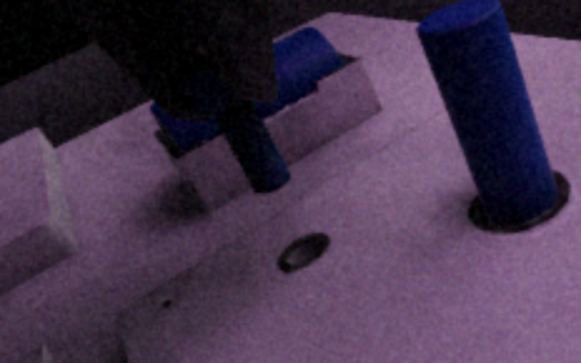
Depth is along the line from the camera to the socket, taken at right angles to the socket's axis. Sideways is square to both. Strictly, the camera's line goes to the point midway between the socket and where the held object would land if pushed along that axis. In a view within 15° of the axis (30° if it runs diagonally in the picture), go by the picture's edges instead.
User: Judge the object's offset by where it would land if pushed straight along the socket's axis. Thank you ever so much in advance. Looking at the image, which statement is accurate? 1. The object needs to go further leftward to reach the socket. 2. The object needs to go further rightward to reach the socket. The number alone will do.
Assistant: 1

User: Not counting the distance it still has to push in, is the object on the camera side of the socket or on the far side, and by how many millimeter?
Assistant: On the camera side, 3.1 mm.
